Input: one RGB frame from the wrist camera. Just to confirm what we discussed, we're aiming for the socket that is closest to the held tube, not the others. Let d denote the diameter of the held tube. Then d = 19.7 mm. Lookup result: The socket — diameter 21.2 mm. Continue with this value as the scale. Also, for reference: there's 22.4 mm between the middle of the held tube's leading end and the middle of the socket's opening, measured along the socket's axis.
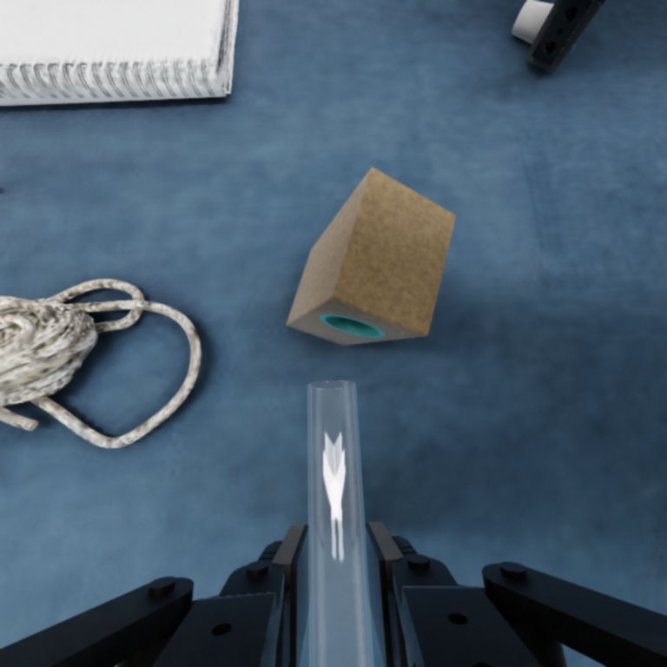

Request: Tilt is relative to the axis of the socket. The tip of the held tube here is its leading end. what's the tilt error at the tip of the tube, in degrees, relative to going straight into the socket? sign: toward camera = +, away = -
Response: -9.5°

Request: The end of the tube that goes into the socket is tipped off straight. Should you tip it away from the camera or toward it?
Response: toward

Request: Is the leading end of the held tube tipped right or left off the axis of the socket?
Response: Left

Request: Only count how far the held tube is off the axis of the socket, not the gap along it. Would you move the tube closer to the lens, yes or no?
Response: Yes

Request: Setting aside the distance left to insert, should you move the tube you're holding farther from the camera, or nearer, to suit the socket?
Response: Nearer
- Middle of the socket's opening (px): (352, 326)
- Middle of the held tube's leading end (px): (331, 384)
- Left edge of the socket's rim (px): (324, 319)
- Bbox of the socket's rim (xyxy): [324, 316, 379, 336]
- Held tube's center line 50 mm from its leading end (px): (336, 528)
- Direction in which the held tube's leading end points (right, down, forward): [-0.04, -0.94, 0.34]
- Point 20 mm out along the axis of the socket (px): (337, 378)
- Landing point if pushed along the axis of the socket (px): (346, 332)
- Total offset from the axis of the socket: 13 mm
